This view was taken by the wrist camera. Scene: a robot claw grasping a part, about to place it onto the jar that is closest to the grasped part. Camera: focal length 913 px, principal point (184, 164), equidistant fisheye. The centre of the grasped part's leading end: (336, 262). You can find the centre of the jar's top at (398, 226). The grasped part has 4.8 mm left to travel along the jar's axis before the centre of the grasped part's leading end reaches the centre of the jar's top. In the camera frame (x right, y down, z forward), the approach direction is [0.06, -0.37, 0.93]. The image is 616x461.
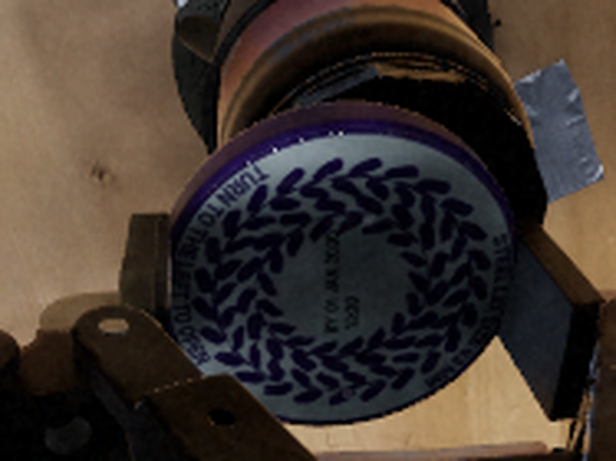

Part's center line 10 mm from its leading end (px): (344, 293)
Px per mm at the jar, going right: 5.2
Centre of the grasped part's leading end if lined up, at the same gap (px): (402, 237)
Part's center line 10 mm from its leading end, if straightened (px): (341, 289)
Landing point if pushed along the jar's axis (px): (333, 251)

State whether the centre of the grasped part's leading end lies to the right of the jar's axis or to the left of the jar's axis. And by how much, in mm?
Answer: 13.2 mm left

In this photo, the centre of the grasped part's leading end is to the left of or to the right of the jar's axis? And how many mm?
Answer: 13.2 mm left

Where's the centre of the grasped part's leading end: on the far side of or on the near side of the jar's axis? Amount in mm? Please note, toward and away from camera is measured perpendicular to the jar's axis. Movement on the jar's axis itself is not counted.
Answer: 1.3 mm to the far side

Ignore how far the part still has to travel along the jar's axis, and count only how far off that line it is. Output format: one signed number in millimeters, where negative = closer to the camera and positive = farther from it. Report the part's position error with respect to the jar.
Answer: 1.3

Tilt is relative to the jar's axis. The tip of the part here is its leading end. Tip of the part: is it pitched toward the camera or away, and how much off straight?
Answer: Toward, 6°

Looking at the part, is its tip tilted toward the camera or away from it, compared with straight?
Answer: toward

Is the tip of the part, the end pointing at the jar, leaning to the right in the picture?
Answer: No

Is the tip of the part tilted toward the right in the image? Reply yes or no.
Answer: no
